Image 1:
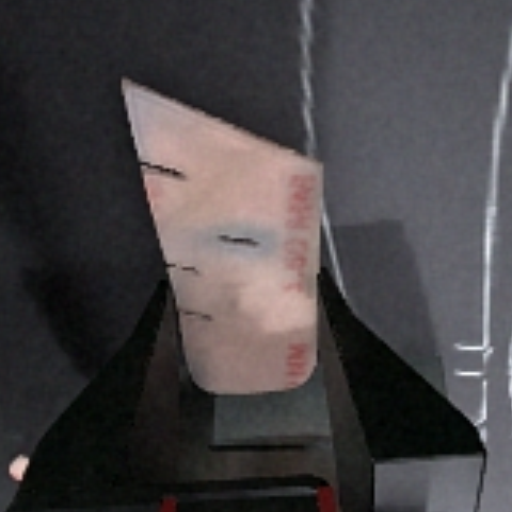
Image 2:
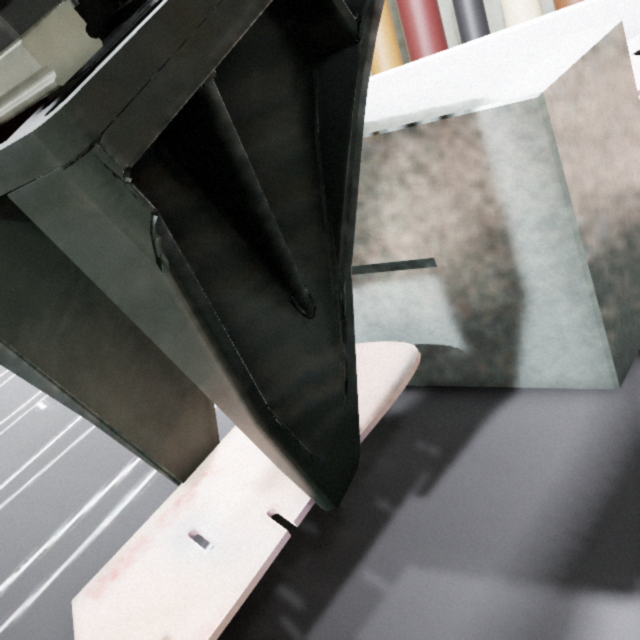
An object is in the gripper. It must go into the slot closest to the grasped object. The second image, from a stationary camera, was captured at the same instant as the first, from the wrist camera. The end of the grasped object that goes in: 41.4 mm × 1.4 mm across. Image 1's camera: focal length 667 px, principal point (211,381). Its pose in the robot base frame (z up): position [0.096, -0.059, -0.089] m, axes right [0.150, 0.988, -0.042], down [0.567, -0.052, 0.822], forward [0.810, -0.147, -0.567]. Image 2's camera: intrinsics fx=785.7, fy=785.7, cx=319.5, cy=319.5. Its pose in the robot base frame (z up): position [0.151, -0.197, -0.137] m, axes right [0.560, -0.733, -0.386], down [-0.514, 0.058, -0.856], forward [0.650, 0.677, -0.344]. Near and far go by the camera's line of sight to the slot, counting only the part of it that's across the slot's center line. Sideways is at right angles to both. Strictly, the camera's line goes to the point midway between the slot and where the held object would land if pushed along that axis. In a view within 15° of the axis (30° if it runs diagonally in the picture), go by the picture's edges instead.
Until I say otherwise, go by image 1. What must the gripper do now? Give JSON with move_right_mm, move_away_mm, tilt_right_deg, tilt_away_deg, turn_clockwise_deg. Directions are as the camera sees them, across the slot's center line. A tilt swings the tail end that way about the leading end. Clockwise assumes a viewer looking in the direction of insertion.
{"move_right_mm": -0.2, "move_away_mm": -14.5, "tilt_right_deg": 0, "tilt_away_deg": -5, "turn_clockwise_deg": 4}
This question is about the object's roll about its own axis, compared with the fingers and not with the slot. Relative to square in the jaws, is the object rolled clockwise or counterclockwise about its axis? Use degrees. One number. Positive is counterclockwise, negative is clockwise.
-1.6
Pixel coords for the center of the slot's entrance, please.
(269,447)
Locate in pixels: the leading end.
(258,391)
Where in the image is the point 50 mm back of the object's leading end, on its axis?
(235,278)
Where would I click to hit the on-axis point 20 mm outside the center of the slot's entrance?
(262,416)
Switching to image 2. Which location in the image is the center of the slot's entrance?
(362,269)
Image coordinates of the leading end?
(365,345)
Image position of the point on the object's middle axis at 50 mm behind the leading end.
(250,494)
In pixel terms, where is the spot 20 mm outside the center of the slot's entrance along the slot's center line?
(319,309)
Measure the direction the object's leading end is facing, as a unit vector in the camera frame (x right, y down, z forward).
[0.50, -0.58, 0.64]
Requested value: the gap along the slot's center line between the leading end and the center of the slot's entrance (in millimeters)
12.8 mm
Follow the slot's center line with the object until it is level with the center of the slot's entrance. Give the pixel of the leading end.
(390,318)
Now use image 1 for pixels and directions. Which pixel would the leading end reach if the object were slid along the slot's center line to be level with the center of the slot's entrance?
(262,411)
